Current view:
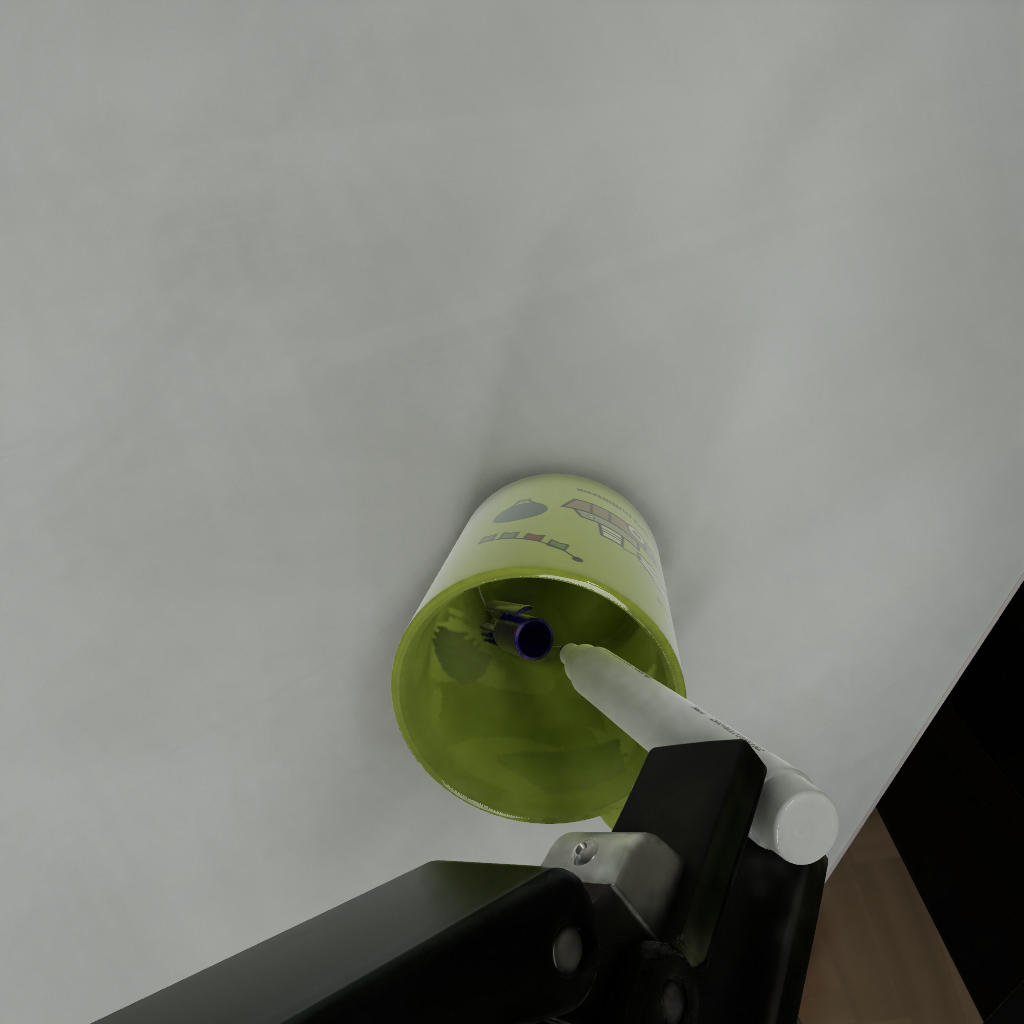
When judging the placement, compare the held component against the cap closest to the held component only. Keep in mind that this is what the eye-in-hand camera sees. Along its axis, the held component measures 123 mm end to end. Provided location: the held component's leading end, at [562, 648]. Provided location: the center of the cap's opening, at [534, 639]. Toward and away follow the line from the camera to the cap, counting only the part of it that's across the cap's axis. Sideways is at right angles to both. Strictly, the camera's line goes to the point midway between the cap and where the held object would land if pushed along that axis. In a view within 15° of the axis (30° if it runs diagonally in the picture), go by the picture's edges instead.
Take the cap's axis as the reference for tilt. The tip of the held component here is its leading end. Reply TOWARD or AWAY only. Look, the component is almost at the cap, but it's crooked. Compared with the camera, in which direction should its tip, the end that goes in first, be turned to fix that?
TOWARD
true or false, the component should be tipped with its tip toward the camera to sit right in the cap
true
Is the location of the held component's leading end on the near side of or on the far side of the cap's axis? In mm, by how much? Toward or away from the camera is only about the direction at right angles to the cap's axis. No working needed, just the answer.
0 mm
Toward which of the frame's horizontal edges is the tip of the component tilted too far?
Toward the top edge
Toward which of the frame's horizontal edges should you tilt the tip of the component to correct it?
Toward the bottom edge
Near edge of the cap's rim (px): [518, 634]
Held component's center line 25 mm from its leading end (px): [590, 668]
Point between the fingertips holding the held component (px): [737, 800]
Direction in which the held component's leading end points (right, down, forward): [-0.26, -0.05, 0.96]
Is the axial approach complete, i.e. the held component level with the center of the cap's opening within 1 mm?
No
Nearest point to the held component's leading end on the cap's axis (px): [563, 648]
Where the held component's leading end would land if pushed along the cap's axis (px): [534, 639]
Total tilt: 9 deg
